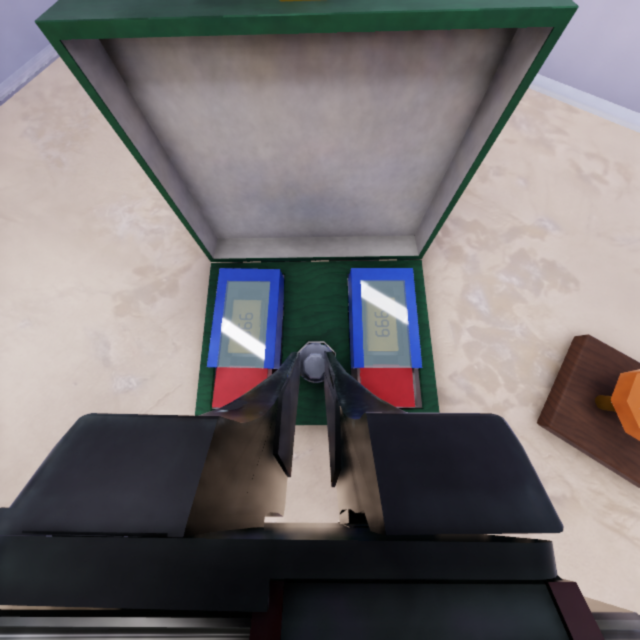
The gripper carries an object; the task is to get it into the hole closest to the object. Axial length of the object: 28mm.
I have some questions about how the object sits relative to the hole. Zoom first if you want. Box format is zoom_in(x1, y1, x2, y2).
zoom_in(260, 300, 360, 400)
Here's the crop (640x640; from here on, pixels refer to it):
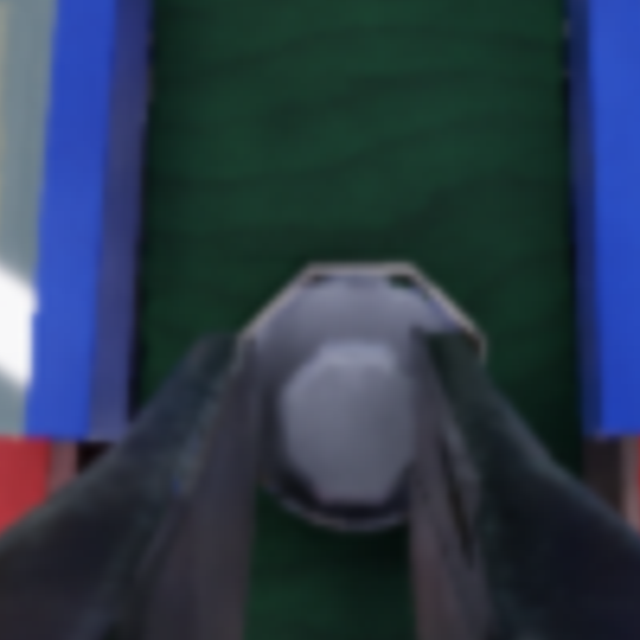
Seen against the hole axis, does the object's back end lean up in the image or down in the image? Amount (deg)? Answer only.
down, 10°
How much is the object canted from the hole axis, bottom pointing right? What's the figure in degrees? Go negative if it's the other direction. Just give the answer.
0
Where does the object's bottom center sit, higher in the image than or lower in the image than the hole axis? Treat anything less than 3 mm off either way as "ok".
ok
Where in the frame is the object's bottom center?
(360, 389)
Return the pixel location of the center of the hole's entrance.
(358, 390)
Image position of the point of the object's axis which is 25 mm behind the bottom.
(353, 424)
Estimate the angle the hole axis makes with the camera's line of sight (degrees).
3°
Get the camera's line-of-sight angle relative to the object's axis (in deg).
8°
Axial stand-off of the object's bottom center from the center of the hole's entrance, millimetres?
Unclear when looking along the axis: roughly 0 to 7 mm. A side view would help.
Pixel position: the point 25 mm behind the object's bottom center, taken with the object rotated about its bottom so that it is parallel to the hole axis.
(352, 376)
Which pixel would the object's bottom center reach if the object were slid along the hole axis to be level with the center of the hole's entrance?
(361, 390)
